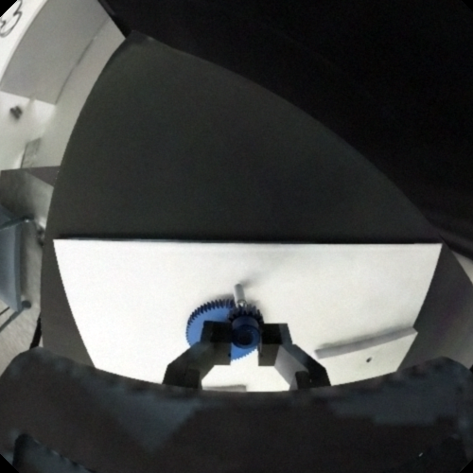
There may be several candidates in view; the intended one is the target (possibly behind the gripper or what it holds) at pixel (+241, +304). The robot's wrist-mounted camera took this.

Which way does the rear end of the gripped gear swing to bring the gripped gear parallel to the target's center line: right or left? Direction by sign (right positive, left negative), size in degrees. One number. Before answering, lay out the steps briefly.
Leading end at (244, 319)
20 mm back along its center line: (245, 337)
If it were straight, that would be at (248, 342)
The difference has a component of 2.2 px left
At about 1.96 px/mm, that's 2.2 / 1.96 = 1.1 mm
Its rear end leans asin(1.1 / 20) = 3° that way, so its leading end points right
Answer: 3
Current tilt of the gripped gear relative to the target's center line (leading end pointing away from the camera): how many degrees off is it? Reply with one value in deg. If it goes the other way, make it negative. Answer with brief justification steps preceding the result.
Leading end at (244, 319)
20 mm back along its center line: (245, 337)
If it were straight, that would be at (248, 342)
The difference has a component of 5.6 px toward the camera
At about 1.36 px/mm, that's 5.6 / 1.36 = 4.1 mm
Its rear end leans asin(4.1 / 20) = 12° that way, so its leading end points away from the camera
Answer: 12
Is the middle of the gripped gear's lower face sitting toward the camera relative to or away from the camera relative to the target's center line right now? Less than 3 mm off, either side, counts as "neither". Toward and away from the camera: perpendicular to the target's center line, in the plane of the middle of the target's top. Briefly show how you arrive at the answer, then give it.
Leading end at (244, 319), target at (241, 304)
Gap along the axis ≈ 18.9 mm
Pushed straight on, it lands at (240, 302)
Its miss has a component of 2.5 px toward the camera
Scale that way ≈ 1.23 px/mm
Offset = 2.5 / 1.23 = 2.0 mm
Answer: neither
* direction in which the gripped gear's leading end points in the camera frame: [-0.01, -0.10, 1.00]
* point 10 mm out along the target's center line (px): (243, 313)
